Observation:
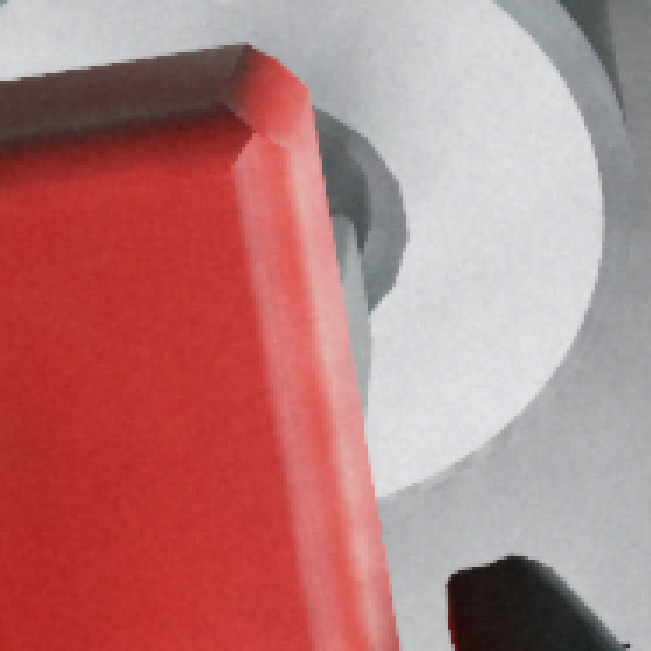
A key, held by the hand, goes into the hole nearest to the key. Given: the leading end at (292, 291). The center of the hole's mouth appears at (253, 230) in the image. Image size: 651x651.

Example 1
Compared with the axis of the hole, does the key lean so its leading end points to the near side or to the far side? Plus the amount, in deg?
Far side, 20 deg
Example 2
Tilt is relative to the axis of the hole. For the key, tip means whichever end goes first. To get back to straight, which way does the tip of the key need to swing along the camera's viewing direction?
Toward the camera
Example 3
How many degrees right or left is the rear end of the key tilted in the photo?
3° left.
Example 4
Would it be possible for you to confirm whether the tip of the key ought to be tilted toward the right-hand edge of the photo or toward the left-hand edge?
It ought to be tilted toward the left-hand edge.
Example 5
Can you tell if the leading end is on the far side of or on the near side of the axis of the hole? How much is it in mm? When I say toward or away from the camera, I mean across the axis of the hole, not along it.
Far side, 1 mm
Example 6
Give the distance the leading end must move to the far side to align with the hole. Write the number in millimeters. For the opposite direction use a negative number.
-1
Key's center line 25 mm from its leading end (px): (267, 414)
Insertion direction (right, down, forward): [0.00, -0.42, 0.91]
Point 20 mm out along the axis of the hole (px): (244, 440)
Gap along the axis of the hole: 5 mm
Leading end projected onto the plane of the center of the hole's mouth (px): (293, 240)
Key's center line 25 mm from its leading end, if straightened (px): (286, 578)
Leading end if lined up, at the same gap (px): (250, 281)
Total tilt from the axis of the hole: 20 deg
